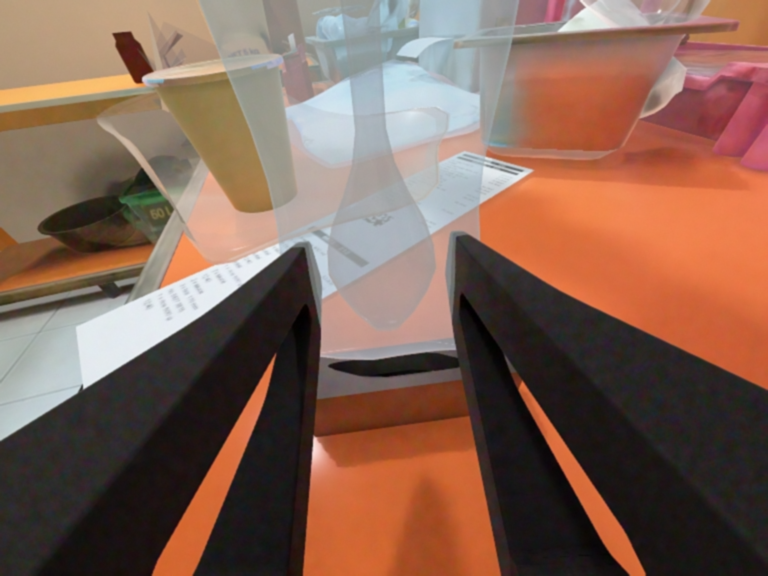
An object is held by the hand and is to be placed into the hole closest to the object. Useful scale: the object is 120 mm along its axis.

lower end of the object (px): [389, 353]
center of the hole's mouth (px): [400, 363]
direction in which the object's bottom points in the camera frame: [0.07, 0.86, 0.50]
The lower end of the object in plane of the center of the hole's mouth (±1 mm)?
no
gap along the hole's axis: 22.3 mm
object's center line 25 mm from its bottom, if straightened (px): [381, 285]
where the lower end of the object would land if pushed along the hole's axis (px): [393, 393]
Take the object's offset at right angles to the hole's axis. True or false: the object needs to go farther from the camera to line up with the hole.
True
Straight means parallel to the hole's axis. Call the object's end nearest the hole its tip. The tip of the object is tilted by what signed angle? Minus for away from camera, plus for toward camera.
+12°
